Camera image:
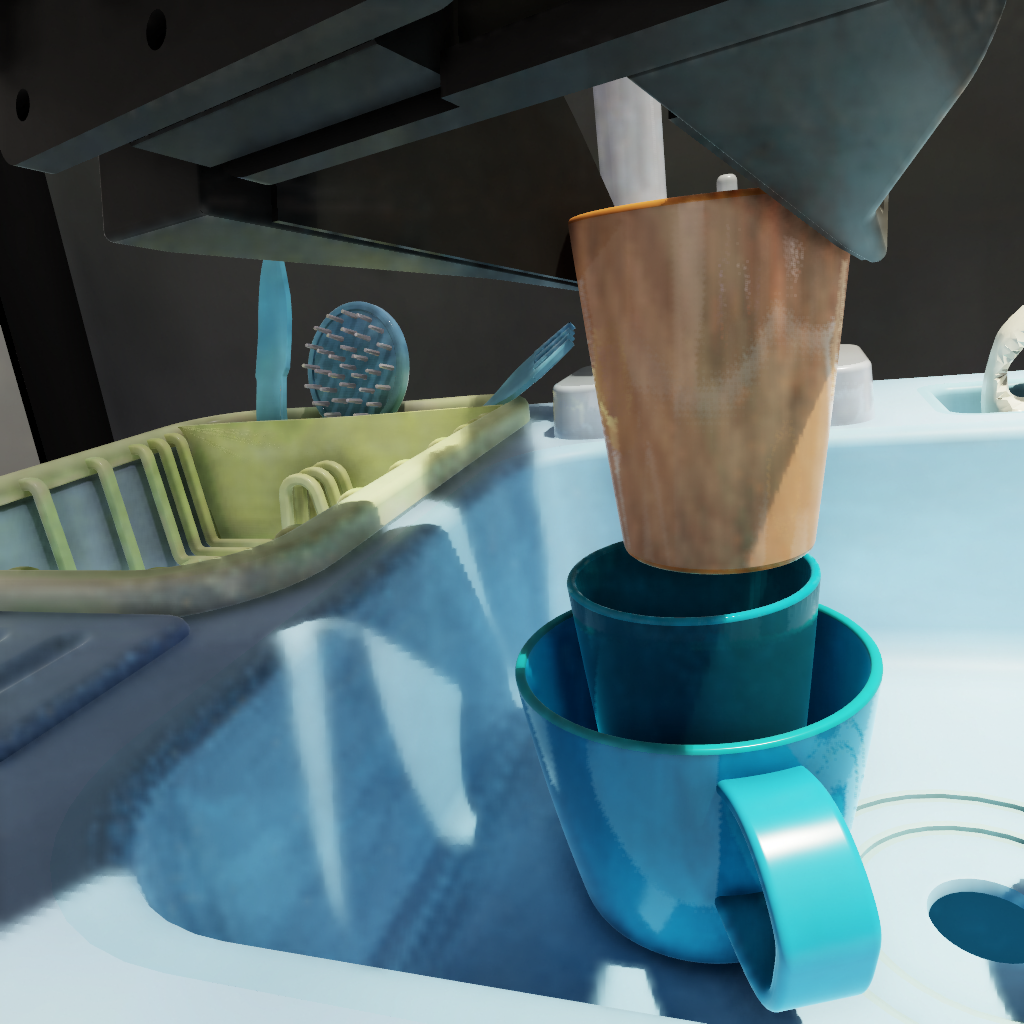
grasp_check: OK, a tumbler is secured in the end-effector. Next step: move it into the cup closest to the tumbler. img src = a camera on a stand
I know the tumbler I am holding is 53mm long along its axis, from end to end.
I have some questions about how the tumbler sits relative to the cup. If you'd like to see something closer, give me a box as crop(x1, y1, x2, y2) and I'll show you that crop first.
crop(464, 50, 1024, 610)
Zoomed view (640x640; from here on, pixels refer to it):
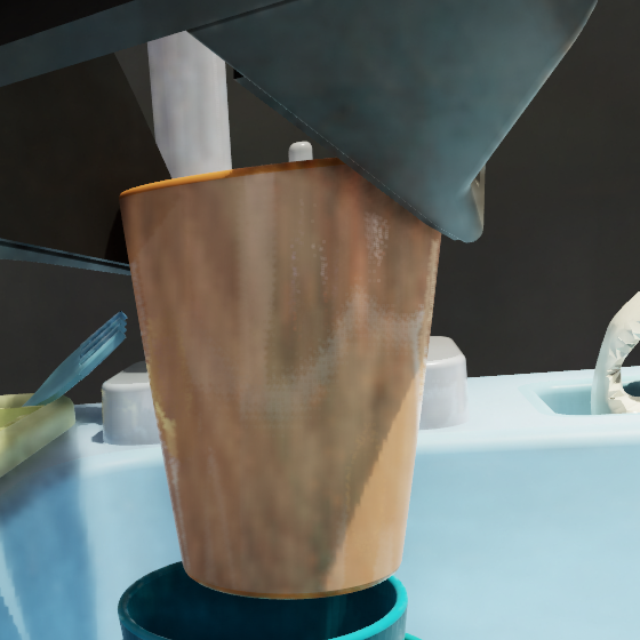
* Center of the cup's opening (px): [257, 593]
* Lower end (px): [289, 565]
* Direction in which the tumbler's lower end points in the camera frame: [0.10, 0.96, 0.26]
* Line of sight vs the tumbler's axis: 72°
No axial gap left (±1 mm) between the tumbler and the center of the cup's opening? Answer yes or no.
No
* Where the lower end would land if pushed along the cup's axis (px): [290, 590]
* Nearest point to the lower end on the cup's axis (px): [256, 568]
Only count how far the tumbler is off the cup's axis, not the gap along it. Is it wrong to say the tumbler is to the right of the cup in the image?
No
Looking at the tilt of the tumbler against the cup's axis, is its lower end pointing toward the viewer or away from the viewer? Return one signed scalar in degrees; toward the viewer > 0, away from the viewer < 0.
+1
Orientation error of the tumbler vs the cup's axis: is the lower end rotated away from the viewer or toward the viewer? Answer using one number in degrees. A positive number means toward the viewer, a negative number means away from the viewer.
+1
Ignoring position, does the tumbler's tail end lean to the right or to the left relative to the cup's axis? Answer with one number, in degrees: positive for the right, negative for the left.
+1
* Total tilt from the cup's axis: 2°
